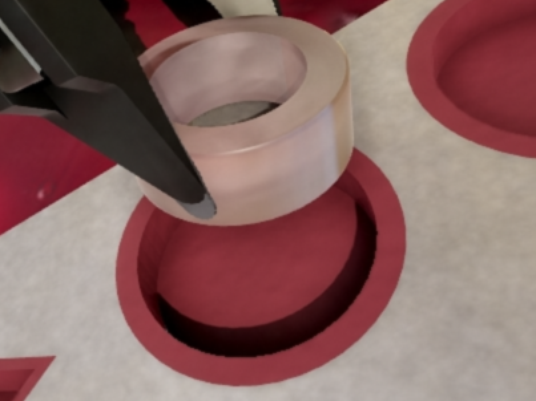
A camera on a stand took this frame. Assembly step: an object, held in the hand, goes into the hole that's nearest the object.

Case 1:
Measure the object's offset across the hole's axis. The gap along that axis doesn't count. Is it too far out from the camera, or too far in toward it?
Too far out from the camera, 17.3 mm.
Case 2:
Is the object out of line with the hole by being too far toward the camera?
No
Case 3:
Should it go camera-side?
Yes.
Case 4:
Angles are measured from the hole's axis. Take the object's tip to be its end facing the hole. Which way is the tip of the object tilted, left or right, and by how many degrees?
Left, 9 degrees
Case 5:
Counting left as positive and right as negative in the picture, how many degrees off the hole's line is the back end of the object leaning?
-9°
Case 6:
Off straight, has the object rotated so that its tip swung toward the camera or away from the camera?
Toward the camera
